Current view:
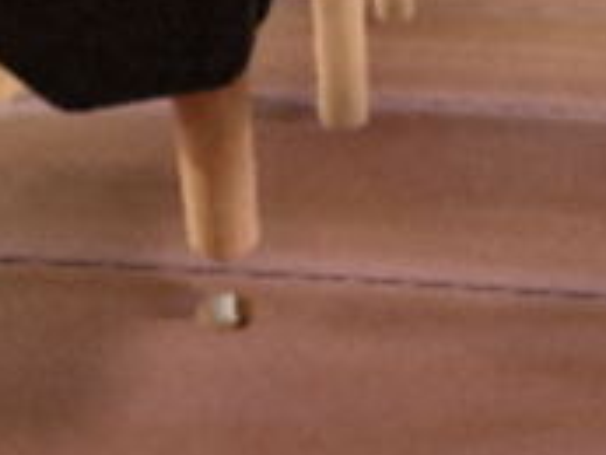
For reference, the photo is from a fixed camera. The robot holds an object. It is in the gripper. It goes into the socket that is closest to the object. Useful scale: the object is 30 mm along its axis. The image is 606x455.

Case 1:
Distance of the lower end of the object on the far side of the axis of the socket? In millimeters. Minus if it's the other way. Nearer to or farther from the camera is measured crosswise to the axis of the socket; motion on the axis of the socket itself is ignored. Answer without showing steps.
0
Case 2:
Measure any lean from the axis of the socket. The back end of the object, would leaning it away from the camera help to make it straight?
Yes
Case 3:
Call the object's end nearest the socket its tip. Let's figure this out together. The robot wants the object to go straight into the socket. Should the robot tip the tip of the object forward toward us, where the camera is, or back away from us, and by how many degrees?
Forward toward us, 11 degrees.
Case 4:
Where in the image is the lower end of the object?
[224, 241]
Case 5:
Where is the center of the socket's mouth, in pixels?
[226, 312]
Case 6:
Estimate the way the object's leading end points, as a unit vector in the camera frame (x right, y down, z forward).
[0.08, 0.66, 0.75]
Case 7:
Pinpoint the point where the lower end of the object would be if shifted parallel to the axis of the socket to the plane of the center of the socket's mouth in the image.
[232, 315]
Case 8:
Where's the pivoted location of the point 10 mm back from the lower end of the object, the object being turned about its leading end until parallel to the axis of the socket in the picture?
[212, 130]
